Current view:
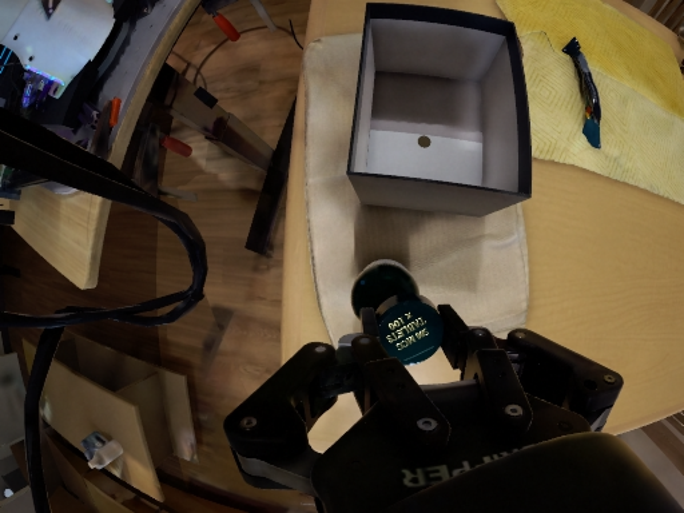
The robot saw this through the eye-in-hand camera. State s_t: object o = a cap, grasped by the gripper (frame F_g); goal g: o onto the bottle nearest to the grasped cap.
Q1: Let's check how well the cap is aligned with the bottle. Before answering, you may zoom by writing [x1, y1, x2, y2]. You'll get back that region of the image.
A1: [350, 240, 490, 380]
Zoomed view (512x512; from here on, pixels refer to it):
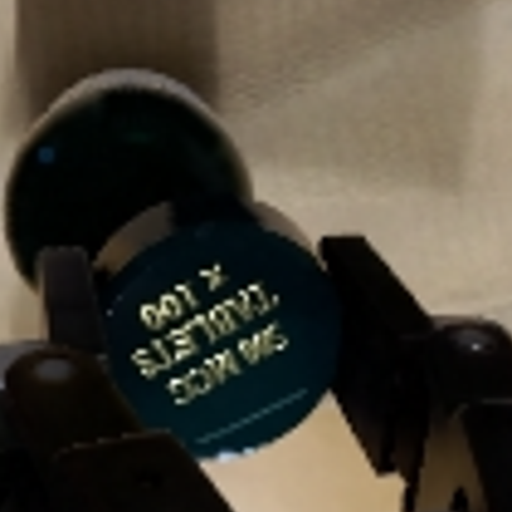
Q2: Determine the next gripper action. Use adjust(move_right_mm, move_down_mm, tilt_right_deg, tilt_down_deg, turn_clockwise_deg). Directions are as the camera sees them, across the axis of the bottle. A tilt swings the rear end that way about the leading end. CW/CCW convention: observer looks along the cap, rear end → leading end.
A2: adjust(-12.1, -8.7, -5, -12, 0)
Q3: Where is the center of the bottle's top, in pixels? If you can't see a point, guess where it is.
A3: (128, 236)
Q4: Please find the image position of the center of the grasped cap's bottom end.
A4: (204, 310)
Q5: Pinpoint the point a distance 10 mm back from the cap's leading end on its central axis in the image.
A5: (213, 339)
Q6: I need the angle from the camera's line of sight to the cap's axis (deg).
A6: 27.7°
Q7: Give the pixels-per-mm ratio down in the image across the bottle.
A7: 5.8
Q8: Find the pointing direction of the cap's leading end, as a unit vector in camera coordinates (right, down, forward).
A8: [0.05, -0.22, 0.97]
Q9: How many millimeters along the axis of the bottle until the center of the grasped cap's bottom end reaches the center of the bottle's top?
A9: Can't tell exactly when looking along the axis: probably 4 to 23 mm. A look from the side would help.
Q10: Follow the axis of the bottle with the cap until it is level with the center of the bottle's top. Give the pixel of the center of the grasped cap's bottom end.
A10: (197, 286)
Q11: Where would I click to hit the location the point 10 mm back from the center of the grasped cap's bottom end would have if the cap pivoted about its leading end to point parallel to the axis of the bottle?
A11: (208, 326)
